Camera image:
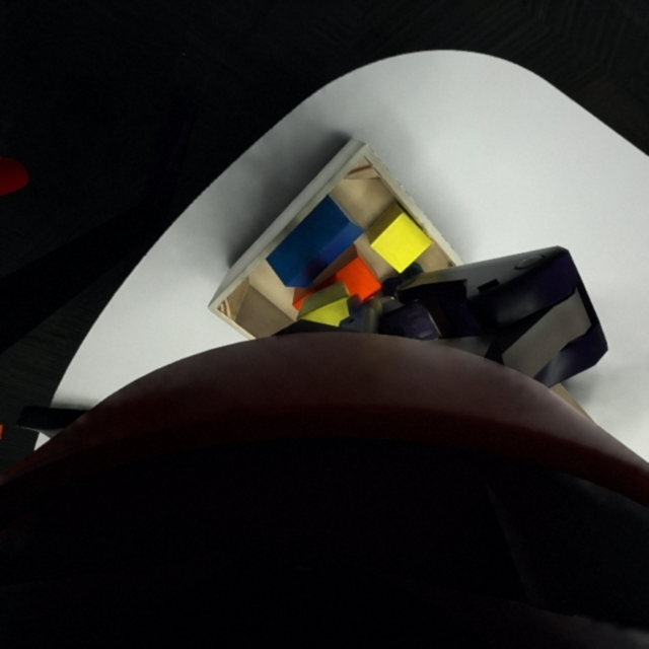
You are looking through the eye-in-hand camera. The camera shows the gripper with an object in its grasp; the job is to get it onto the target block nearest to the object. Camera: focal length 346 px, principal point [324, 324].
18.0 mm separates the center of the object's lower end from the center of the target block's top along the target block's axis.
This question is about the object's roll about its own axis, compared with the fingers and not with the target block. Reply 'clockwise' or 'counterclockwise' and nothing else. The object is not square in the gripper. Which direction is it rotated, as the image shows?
clockwise

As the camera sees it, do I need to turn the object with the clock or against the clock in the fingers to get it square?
against

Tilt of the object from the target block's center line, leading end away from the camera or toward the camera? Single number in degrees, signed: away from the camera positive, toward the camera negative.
17

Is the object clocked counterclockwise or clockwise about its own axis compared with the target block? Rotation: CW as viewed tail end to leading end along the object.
clockwise

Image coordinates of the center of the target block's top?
[336, 296]

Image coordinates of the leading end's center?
[332, 308]

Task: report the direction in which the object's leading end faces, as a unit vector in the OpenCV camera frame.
[0.01, -0.24, 0.97]

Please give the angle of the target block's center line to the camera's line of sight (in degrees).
27

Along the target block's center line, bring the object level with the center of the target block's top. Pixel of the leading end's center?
[331, 296]

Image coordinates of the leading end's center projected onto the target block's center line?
[337, 308]

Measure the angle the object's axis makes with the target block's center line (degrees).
17
